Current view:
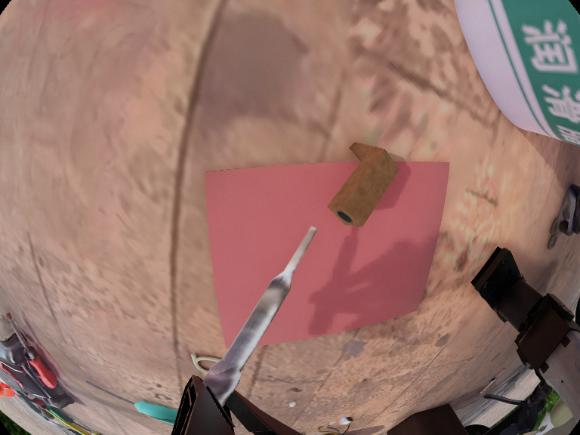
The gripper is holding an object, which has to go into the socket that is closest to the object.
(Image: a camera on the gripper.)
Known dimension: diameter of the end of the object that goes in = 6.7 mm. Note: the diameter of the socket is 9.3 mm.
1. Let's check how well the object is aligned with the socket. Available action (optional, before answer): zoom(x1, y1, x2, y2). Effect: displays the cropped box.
zoom(250, 170, 380, 300)
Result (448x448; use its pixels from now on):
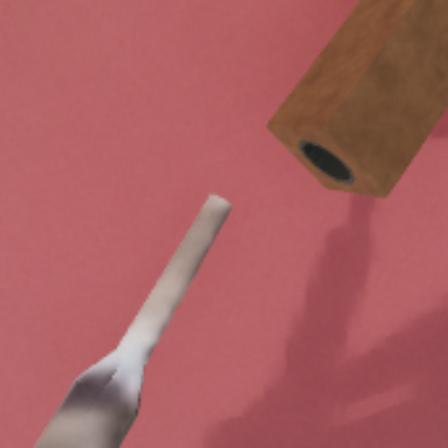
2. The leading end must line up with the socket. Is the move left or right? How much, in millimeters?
right, 10 mm
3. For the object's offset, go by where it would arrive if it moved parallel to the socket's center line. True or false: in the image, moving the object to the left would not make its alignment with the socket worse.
False
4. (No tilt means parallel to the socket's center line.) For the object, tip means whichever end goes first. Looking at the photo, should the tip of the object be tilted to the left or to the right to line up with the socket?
To the right.
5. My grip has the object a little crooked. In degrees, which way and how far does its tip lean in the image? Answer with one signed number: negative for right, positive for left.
7.6°
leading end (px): (221, 200)
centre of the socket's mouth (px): (326, 162)
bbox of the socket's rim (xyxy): [303, 143, 350, 180]
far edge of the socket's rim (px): (320, 169)
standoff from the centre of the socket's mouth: 15 mm
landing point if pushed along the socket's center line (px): (278, 126)
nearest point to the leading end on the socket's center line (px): (270, 238)
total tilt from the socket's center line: 7.7 degrees
